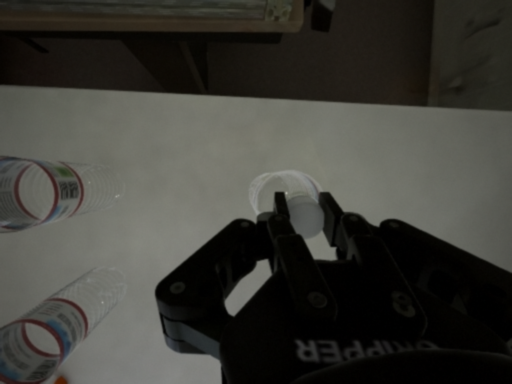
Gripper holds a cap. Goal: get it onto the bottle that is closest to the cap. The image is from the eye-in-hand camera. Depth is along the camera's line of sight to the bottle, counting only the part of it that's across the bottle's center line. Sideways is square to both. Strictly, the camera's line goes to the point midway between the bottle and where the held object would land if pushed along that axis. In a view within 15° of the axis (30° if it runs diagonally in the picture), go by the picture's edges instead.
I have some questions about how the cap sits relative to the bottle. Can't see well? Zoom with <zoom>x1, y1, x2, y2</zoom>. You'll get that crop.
<zoom>230, 170, 330, 270</zoom>
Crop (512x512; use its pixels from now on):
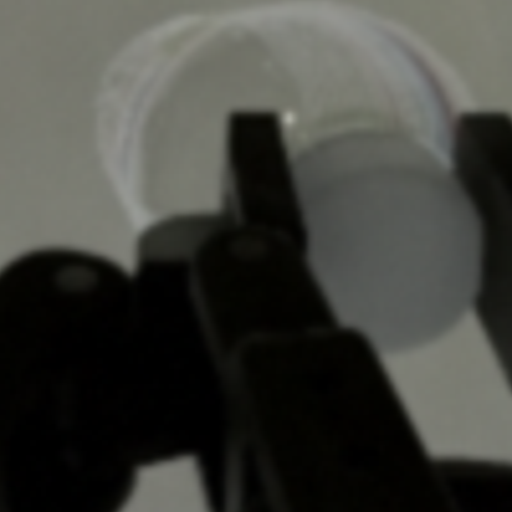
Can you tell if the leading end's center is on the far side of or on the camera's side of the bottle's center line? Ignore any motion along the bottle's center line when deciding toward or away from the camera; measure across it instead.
camera's side
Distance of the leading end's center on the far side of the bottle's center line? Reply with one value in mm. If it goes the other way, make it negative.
-2.0
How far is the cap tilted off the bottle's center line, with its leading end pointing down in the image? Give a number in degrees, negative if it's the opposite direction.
-14
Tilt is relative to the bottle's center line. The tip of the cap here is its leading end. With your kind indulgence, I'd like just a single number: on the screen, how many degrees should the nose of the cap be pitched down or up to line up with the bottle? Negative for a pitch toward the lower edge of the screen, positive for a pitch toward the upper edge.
-14°
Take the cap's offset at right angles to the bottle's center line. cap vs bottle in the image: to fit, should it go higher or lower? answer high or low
high
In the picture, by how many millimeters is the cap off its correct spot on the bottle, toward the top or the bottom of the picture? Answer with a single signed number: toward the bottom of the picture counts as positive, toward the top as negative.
+2.0 mm
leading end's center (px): x=363, y=222
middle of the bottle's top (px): x=358, y=205
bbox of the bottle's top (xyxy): [262, 108, 454, 301]
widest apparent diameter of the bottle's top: 196 px
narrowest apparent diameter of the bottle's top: 189 px
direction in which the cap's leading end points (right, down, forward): [0.01, -0.29, 0.96]
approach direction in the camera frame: [-0.09, -0.07, 0.99]
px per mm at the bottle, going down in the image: 6.6
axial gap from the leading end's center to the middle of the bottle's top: 11.9 mm
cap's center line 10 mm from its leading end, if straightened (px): x=384, y=234
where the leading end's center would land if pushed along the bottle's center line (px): x=341, y=210
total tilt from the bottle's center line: 14 degrees
